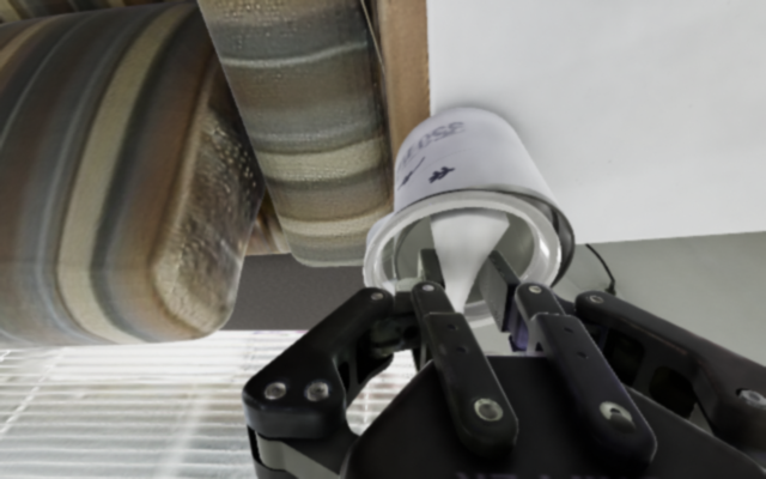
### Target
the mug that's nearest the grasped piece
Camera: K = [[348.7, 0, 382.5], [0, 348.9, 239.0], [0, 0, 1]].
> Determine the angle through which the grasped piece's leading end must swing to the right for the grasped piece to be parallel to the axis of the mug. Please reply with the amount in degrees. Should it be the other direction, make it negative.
+1
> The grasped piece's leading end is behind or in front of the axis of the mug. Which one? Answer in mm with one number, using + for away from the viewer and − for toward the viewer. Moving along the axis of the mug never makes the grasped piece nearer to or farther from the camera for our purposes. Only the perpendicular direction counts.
-9
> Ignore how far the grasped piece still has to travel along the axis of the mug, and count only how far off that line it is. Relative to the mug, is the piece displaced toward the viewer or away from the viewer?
Toward the viewer
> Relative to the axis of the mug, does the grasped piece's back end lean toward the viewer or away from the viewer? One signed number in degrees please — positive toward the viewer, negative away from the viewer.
-1
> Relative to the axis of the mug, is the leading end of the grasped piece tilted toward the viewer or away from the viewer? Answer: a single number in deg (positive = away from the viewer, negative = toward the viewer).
-1
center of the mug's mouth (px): [481, 264]
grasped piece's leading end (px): [456, 259]
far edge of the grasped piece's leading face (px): [468, 308]
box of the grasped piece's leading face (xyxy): [371, 188, 545, 310]
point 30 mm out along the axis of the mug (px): [493, 313]
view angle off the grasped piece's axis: 47°
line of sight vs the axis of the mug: 47°
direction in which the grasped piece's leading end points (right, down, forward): [0.02, -0.68, 0.73]
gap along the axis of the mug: 2 mm
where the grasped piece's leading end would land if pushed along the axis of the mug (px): [455, 256]
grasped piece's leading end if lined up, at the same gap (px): [482, 267]
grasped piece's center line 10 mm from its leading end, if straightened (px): [458, 274]
